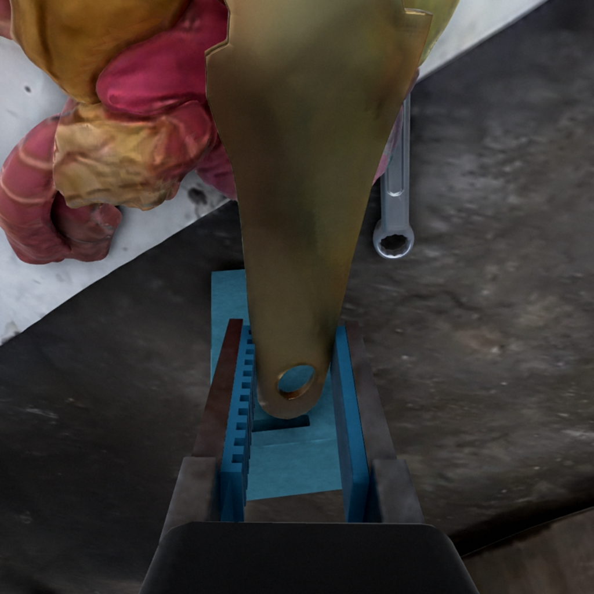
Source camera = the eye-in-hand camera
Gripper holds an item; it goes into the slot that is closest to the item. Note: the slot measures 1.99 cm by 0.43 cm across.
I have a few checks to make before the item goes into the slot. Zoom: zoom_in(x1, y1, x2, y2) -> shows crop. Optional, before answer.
zoom_in(130, 240, 430, 540)
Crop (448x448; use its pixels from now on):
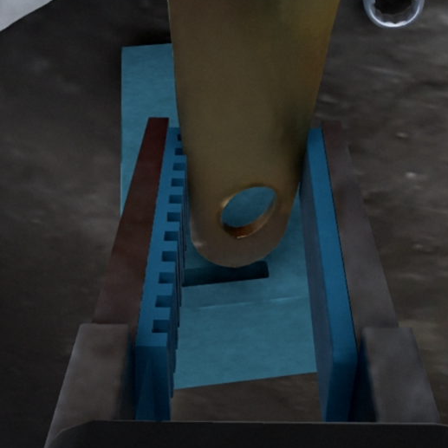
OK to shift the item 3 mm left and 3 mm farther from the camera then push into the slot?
Yes. It's already straight, so go ahead.
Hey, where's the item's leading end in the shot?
x=236, y=262
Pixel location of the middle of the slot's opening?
x=221, y=273
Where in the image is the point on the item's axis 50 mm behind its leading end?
x=244, y=75
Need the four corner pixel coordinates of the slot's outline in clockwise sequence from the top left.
x=173, y=270, x=266, y=260, x=269, y=277, x=174, y=288
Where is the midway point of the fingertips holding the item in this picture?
x=243, y=159
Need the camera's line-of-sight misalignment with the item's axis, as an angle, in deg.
34°
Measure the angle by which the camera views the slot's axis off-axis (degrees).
34°
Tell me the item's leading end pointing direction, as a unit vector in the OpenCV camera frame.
[-0.04, 0.74, 0.67]
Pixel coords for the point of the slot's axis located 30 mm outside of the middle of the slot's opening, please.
x=217, y=180
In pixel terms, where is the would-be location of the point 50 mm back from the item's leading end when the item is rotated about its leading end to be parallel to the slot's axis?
x=233, y=74
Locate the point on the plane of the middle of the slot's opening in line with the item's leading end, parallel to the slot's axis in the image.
x=236, y=283
